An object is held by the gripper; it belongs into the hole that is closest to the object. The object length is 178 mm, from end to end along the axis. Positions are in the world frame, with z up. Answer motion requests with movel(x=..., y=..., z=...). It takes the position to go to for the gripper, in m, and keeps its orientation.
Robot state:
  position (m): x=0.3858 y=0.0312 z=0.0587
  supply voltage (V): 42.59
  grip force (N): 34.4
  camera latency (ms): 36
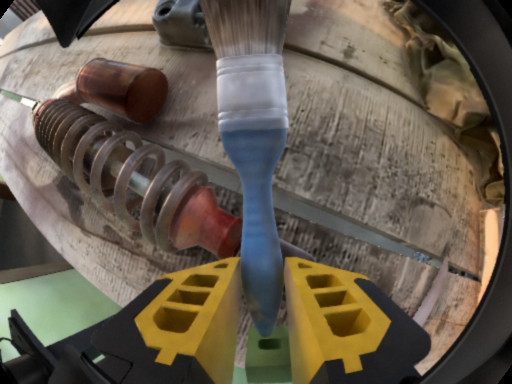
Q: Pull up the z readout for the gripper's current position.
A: 0.0587 m

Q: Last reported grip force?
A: 34.4 N

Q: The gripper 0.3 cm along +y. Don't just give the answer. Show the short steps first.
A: Now at x=0.3858 y=0.0312 z=0.0587
Move by x=0.0000 y=0.0030 z=0.0000
x: 0.3858 + 0.0000 = 0.3858
y: 0.0312 + 0.0030 = 0.0342
z: 0.0587 + 0.0000 = 0.0587
Final answer: movel(x=0.3858, y=0.0342, z=0.0587)
